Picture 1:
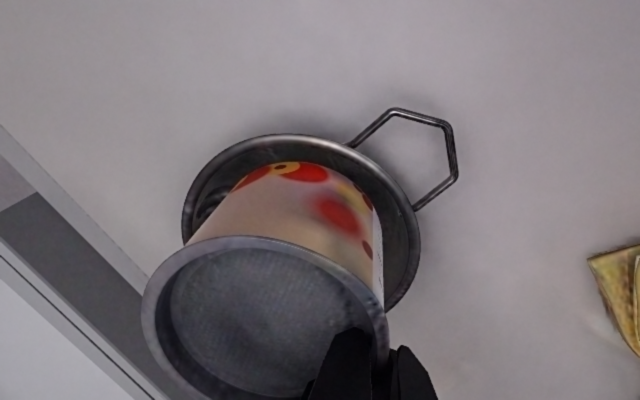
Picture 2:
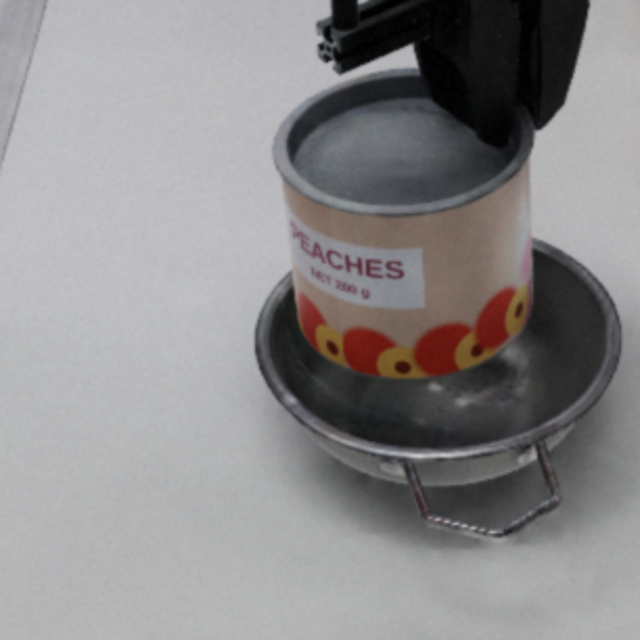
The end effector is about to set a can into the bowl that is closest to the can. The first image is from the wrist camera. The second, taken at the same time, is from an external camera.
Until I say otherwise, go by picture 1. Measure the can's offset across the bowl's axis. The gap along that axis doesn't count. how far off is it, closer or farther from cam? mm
closer, 9.1 mm
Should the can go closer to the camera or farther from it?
Farther
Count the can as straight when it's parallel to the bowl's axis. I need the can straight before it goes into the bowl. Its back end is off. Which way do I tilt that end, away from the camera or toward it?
Away from the camera.
